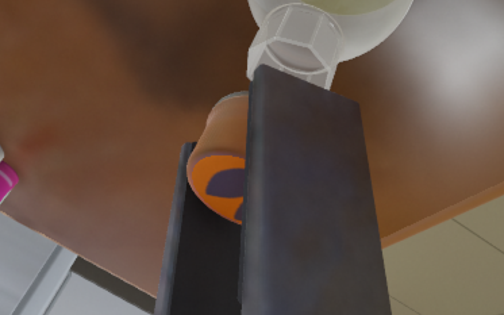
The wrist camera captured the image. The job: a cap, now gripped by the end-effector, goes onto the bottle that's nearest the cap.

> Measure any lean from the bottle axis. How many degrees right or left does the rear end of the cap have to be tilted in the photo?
3° right.

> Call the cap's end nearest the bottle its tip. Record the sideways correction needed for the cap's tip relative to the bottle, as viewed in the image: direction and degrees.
Left, 3°

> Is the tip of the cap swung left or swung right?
It's swung right.

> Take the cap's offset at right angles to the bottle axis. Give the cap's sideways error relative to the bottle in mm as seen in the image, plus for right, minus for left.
+1.0 mm

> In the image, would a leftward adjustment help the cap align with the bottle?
Yes

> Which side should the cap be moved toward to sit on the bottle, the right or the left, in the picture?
left

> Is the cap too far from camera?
Yes
